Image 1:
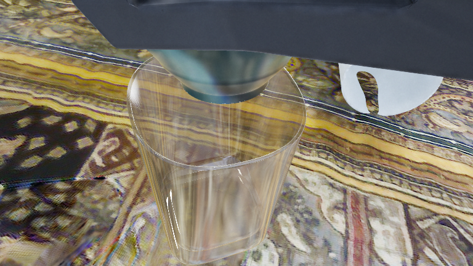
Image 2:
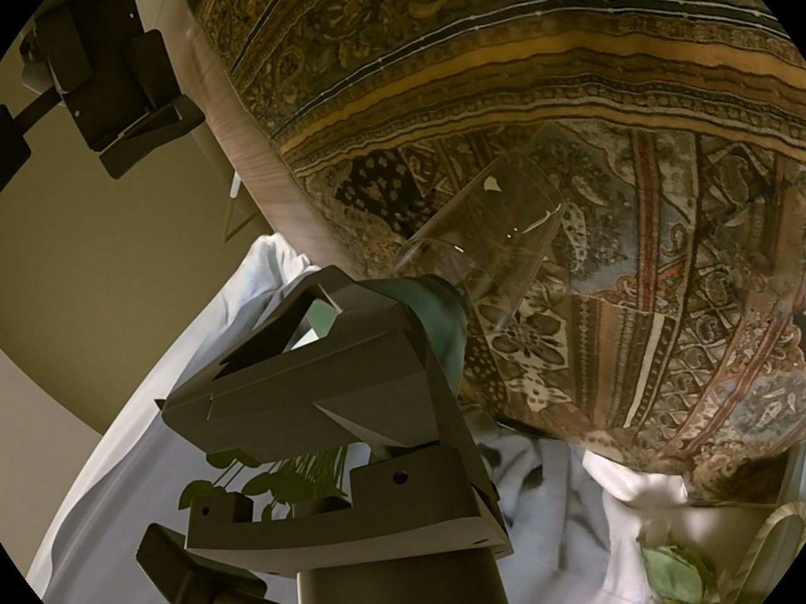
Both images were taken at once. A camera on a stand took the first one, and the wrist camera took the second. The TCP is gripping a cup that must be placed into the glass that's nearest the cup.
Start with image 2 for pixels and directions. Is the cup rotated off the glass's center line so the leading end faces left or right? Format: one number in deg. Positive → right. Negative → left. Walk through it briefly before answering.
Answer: Leading end at (443, 301)
10 mm back along its center line: (430, 313)
If it were straight, that would be at (432, 315)
The difference has a component of 2.9 px left
At about 2.09 px/mm, that's 2.9 / 2.09 = 1.4 mm
Its tail end leans asin(1.4 / 10) = 8° that way, so its leading end points right
So: 8
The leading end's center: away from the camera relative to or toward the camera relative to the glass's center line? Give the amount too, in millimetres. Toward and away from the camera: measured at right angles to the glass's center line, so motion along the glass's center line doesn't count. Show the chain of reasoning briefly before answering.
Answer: Image 2: leading end at (443, 301), glass at (448, 292)
Image 1: leading end at (224, 77), glass at (216, 94)
Let g be the gap along the axis, d the offset away from image 2's camera, and s the offset to the right in image 2
s ≈ 0.2 mm
In image 2 it looks 5.0 mm out along the axis: 0.85 g + 0.52 d = 5.0
In image 1 it looks 2.7 mm across the axis (right is positive): -0.84 d + 0.54 s = 2.7
Solving: g = 7.8 mm, d = -3.1 mm
So: 3.1 mm toward
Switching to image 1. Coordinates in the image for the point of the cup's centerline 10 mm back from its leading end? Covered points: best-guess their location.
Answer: (224, 53)
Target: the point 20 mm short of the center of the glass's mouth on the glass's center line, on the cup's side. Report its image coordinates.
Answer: (218, 52)
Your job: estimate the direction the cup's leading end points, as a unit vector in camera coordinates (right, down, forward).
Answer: [-0.01, 0.73, 0.68]
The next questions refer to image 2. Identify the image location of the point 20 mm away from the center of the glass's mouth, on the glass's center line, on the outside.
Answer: (427, 320)
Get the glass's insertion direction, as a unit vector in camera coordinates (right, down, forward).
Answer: [0.57, -0.70, 0.43]
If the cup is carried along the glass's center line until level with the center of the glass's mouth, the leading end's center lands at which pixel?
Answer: (451, 290)
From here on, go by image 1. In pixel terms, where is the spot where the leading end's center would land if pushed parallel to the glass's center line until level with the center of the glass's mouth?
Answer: (223, 92)
